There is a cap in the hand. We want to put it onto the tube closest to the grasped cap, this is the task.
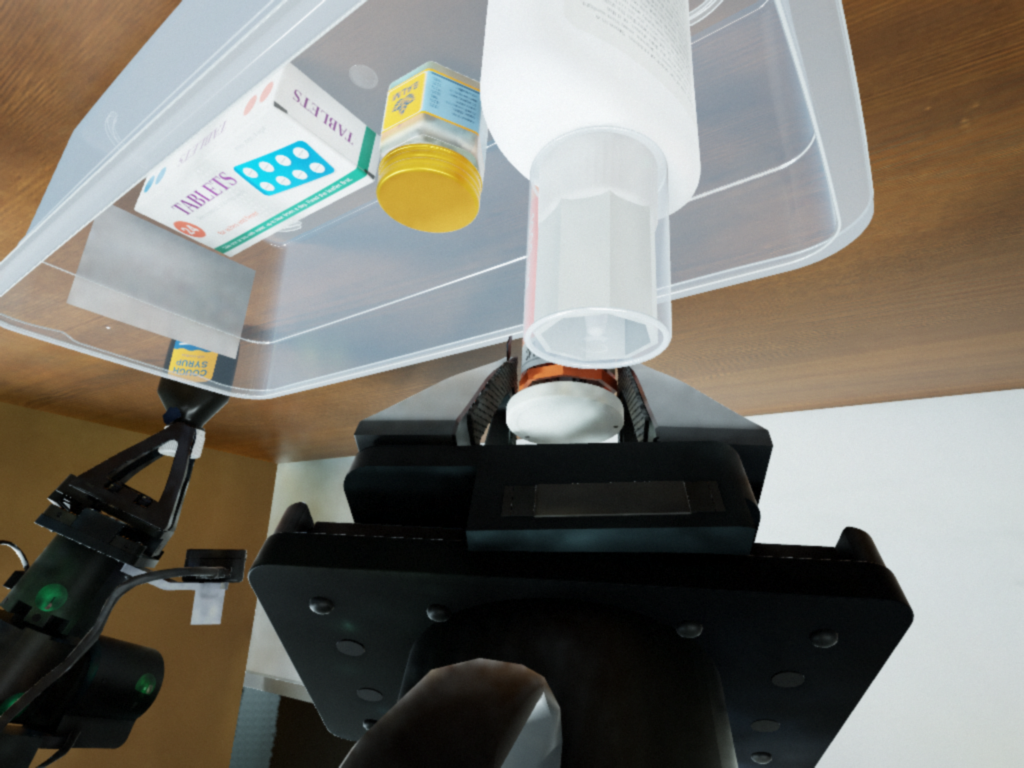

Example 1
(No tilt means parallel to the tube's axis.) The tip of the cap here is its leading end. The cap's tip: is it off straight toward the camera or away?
Away, by 10°.
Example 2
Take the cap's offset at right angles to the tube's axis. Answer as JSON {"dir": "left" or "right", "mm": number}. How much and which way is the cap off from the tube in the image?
{"dir": "left", "mm": 0.6}
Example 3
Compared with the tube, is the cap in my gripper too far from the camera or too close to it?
It's too far from the camera.
